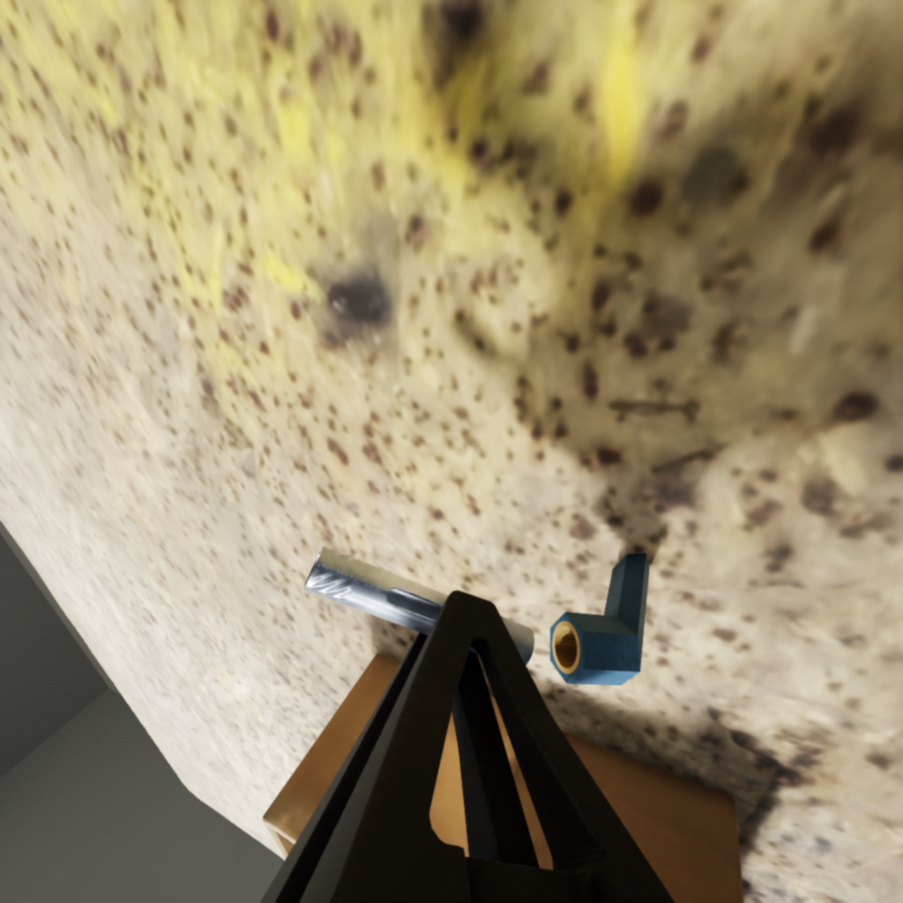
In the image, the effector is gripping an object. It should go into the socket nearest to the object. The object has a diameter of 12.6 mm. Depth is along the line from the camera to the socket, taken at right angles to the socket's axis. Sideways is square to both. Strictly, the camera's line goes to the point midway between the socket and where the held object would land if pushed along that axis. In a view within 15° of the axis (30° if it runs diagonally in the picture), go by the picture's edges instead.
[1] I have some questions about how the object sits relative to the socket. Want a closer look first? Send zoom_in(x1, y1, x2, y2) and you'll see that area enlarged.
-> zoom_in(370, 500, 670, 800)
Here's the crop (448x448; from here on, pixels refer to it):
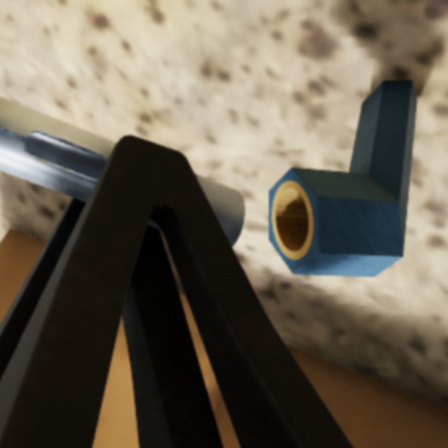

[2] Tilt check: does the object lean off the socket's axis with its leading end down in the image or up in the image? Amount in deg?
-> down, 14°

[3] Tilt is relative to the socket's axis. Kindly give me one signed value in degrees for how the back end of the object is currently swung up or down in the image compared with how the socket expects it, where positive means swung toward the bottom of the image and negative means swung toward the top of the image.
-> -14°

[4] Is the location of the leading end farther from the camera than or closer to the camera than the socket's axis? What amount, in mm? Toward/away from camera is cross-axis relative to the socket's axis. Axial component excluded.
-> closer, 6 mm

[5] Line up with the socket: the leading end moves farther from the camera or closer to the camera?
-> farther

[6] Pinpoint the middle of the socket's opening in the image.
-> x=291, y=219

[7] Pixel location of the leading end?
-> x=227, y=220

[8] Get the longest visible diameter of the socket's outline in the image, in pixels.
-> 63 px

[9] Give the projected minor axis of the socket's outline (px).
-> 33 px

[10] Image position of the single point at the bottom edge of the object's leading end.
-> x=221, y=252

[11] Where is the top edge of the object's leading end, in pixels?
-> x=233, y=189

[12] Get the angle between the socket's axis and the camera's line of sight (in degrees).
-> 56°

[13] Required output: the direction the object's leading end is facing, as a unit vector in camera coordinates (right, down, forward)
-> [0.88, 0.42, 0.22]

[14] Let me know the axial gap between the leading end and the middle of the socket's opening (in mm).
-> 20 mm

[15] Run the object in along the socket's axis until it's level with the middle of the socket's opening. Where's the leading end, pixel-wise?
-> x=308, y=224

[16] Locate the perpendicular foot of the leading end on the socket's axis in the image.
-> x=213, y=214
